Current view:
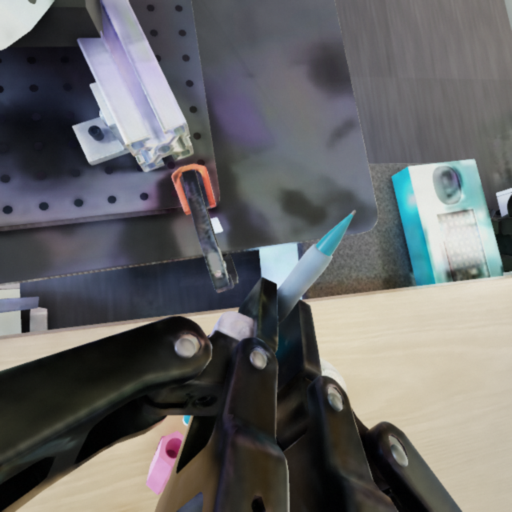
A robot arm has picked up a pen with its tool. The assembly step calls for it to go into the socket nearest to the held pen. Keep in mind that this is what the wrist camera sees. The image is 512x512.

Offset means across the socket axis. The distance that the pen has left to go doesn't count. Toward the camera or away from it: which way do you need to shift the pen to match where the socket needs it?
Away

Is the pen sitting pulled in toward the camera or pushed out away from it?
Pulled in toward the camera, 1.6 mm.

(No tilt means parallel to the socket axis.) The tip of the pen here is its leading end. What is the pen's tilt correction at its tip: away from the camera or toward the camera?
The tip needs 2° toward the camera.

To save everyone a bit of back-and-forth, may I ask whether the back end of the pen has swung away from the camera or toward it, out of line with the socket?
Toward
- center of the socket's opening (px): (174, 447)
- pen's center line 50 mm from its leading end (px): (224, 374)
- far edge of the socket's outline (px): (178, 438)
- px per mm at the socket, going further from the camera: 1.8
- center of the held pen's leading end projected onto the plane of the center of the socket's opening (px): (173, 450)
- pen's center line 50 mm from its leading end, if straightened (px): (214, 365)
